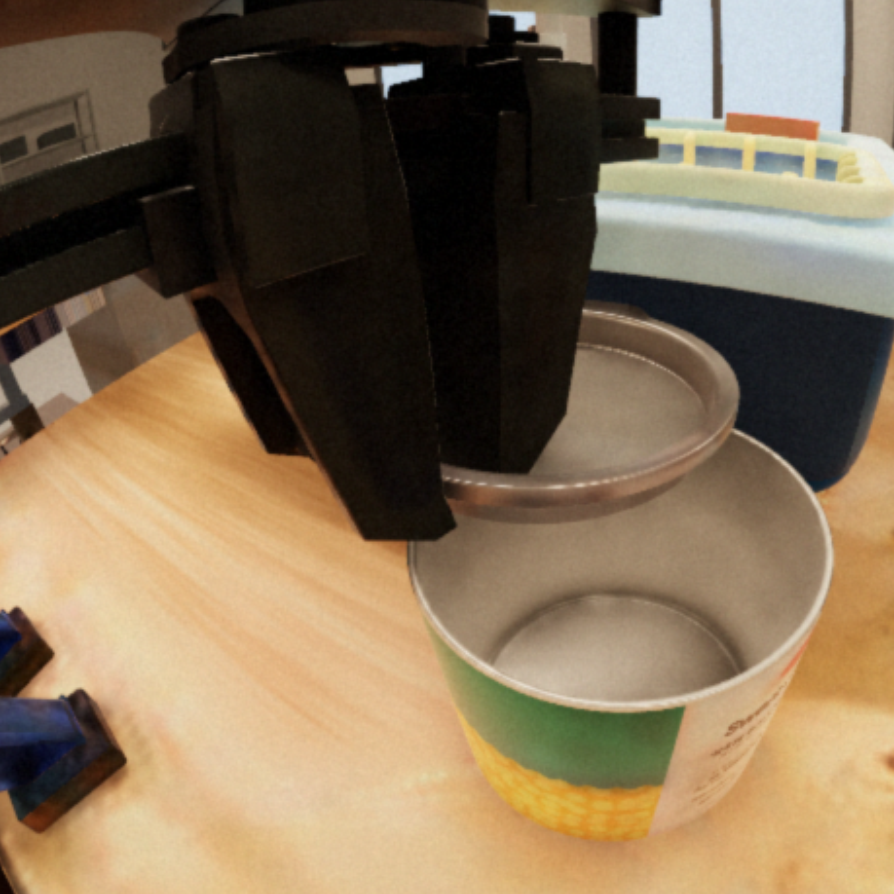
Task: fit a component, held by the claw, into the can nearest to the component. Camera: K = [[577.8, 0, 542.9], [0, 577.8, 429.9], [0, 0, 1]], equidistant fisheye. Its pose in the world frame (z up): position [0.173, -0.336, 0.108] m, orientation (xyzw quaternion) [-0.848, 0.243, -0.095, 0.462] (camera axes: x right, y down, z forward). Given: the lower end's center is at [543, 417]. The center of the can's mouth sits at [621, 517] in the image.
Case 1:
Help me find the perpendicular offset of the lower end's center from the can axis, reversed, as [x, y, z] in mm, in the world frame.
[-1.5, -24.0, 0.0]
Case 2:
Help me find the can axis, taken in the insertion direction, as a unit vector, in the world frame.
[0.00, 0.00, -1.00]
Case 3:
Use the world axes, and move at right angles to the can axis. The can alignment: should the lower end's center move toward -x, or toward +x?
-x
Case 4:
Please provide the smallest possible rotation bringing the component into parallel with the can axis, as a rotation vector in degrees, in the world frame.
[1, -3, 0]
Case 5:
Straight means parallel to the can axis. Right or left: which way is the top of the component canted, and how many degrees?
Right, 2 degrees
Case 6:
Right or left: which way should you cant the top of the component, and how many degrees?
Left, 2 degrees
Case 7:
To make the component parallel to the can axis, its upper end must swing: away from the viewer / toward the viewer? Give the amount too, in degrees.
Toward, 2 degrees
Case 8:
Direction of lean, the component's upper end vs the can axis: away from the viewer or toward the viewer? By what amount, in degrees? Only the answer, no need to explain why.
Away, 2 degrees
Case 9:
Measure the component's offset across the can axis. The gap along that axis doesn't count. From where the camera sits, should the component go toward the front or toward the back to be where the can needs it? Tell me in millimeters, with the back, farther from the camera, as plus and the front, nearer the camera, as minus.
-21 mm
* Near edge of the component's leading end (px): [536, 527]
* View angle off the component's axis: 60 degrees
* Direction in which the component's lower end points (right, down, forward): [0.02, 0.85, 0.52]
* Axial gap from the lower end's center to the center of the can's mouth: 3 mm
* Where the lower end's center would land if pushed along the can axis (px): [544, 434]
